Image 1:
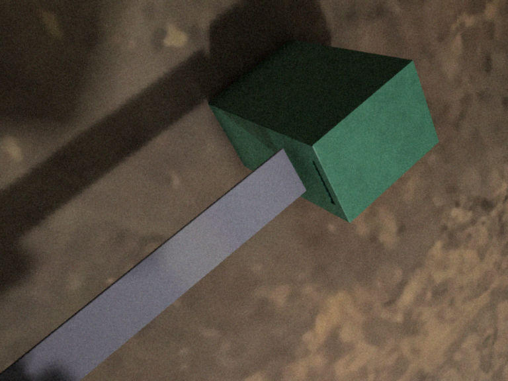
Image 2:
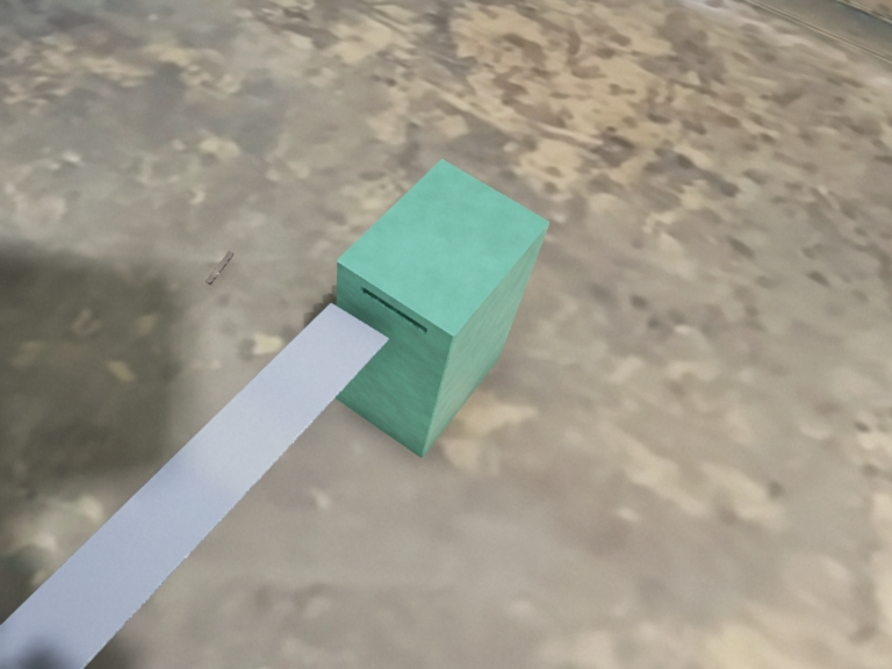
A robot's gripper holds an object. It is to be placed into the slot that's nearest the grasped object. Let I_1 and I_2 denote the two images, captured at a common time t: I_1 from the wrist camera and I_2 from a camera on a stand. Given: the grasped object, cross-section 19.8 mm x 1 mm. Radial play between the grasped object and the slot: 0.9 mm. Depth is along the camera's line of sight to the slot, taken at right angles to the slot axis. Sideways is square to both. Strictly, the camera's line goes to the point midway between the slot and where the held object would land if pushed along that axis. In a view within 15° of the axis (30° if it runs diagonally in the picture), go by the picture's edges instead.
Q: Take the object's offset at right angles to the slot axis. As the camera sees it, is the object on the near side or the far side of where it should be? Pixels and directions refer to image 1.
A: the far side
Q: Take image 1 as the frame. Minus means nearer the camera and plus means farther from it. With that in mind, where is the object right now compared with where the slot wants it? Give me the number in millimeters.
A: +1 mm
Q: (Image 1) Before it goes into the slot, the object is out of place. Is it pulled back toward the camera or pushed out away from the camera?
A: Pushed out
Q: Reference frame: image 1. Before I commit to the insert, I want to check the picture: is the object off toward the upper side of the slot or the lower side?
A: It's off toward the upper side in the picture.
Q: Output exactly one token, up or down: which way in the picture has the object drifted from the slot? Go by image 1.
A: up
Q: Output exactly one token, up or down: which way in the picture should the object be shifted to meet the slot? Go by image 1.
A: down
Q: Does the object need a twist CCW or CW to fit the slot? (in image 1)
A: It needs a 5° twist CW.
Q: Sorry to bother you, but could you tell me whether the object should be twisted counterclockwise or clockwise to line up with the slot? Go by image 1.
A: Clockwise
